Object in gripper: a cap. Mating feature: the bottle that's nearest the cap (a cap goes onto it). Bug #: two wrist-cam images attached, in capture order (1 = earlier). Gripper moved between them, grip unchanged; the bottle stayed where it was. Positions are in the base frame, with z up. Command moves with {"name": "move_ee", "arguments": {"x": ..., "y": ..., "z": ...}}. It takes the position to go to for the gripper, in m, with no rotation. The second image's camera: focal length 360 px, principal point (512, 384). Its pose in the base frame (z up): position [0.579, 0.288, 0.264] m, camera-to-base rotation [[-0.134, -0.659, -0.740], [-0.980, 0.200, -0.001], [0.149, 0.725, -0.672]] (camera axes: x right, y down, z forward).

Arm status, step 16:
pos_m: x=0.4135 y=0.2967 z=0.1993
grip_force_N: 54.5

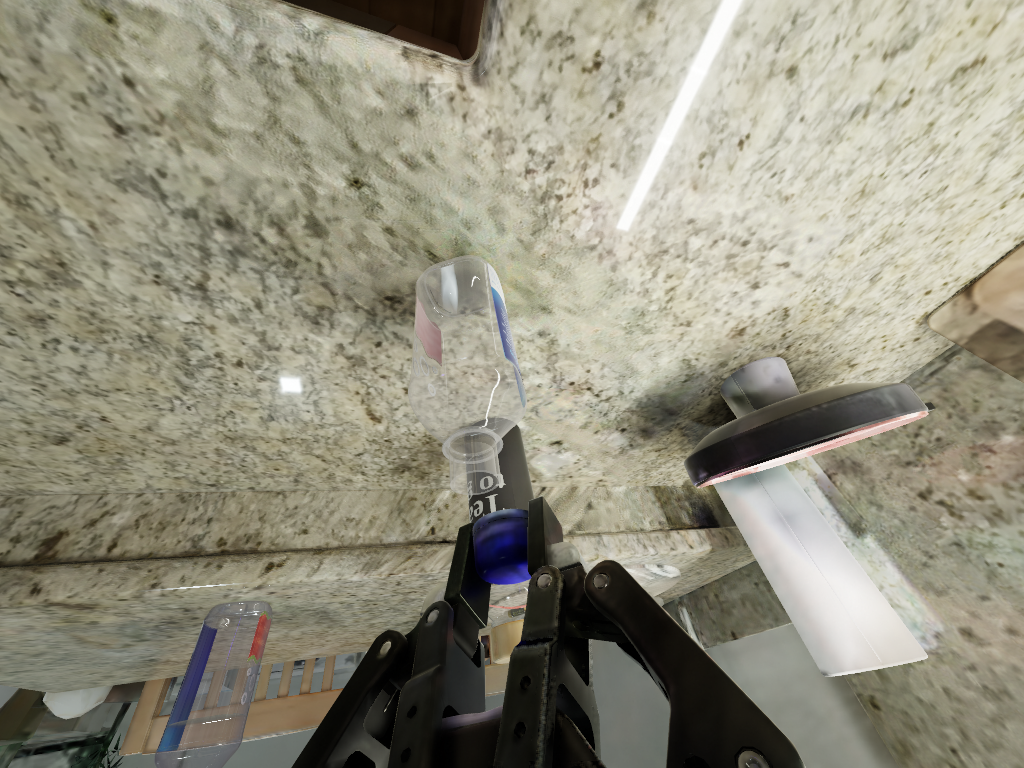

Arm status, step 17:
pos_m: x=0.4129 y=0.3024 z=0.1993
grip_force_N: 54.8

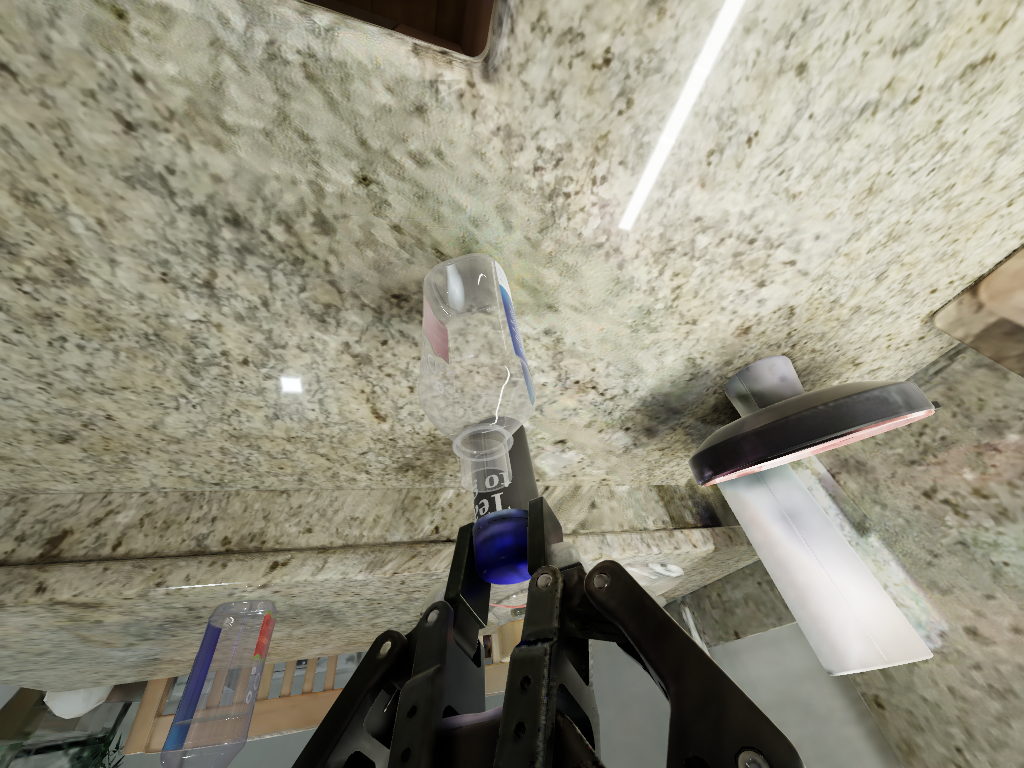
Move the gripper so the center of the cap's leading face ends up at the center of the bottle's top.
{"name": "move_ee", "arguments": {"x": 0.4140, "y": 0.3087, "z": 0.1756}}
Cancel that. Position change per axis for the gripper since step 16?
x=-0.0006 y=0.0057 z=0.0000
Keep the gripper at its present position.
{"name": "move_ee", "arguments": {"x": 0.4129, "y": 0.3024, "z": 0.1993}}
